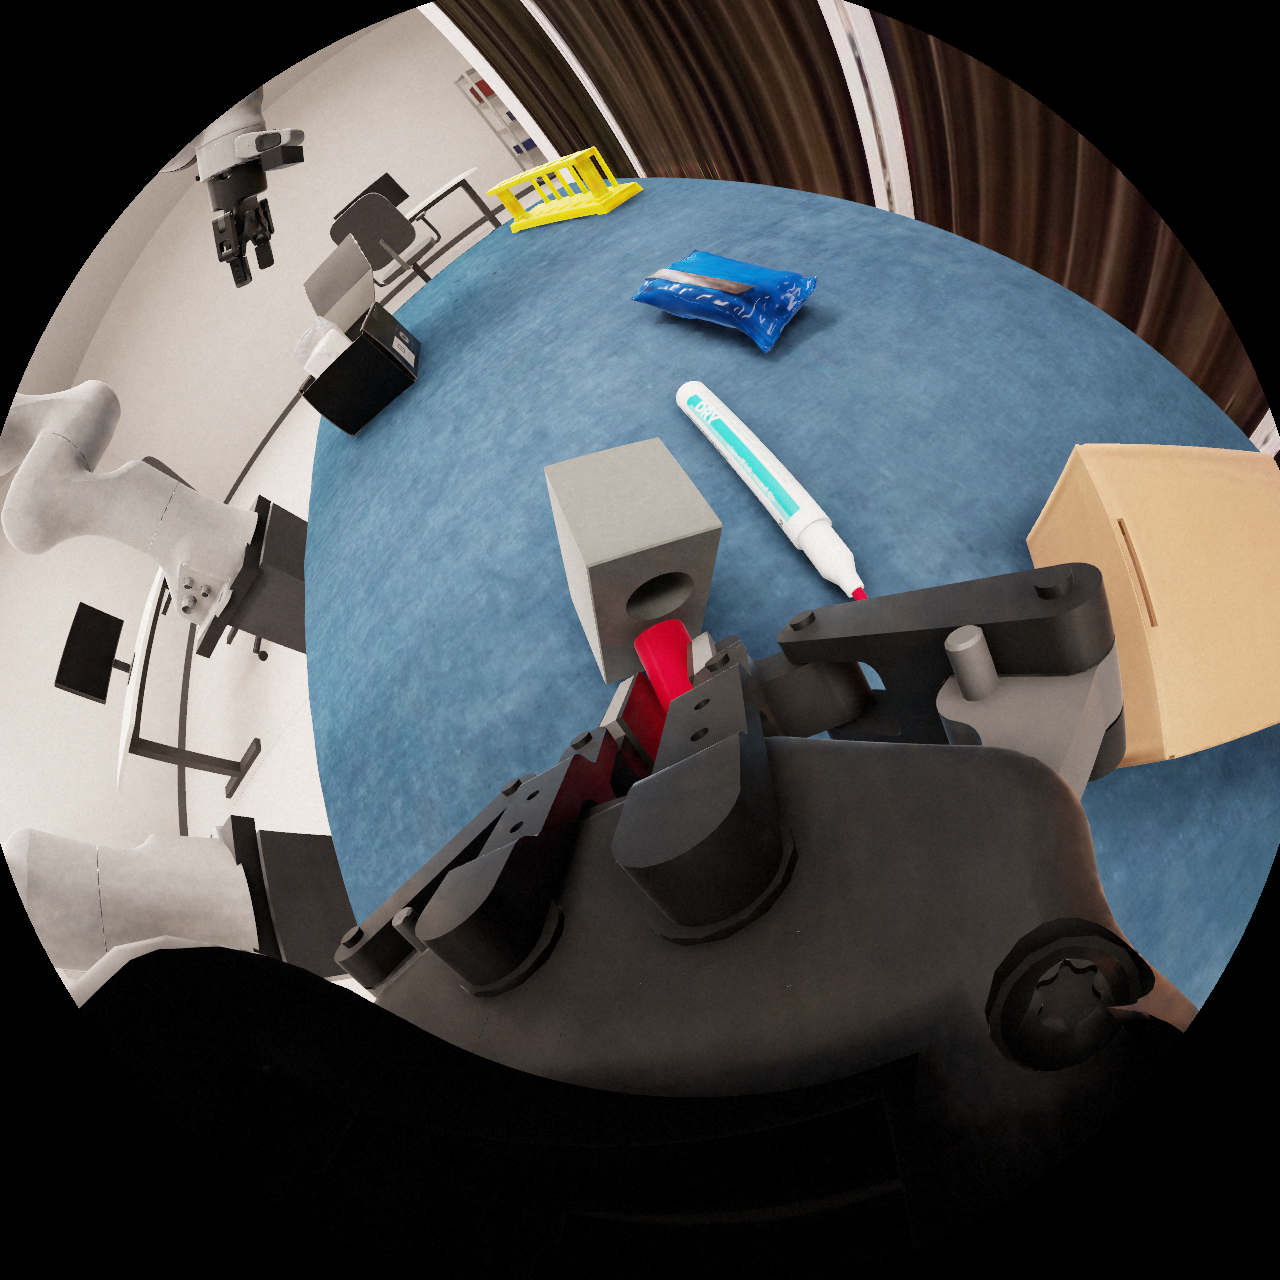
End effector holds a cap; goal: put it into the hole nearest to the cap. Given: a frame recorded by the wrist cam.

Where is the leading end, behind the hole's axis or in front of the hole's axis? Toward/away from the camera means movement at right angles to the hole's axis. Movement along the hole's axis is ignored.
Behind
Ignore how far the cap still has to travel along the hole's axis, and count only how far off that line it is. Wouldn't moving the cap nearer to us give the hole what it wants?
Yes
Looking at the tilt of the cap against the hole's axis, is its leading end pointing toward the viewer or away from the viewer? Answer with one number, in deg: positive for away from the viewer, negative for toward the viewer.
-6.5
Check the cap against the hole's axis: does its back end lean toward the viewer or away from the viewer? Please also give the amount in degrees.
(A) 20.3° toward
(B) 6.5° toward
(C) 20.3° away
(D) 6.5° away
D
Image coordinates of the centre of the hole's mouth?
(660, 597)
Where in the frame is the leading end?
(658, 634)
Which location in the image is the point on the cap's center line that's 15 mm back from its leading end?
(678, 675)
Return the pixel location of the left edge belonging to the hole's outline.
(627, 614)
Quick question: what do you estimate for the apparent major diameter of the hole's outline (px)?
74 px
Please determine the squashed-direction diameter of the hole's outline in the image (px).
38 px
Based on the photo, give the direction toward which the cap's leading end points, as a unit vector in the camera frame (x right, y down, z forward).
[-0.40, -0.84, 0.36]
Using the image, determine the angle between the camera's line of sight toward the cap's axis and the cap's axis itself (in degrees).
69.3°
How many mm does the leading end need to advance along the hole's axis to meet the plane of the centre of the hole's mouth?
3 mm
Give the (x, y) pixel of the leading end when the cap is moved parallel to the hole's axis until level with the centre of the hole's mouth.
(654, 626)
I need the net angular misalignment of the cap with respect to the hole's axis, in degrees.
6.5°
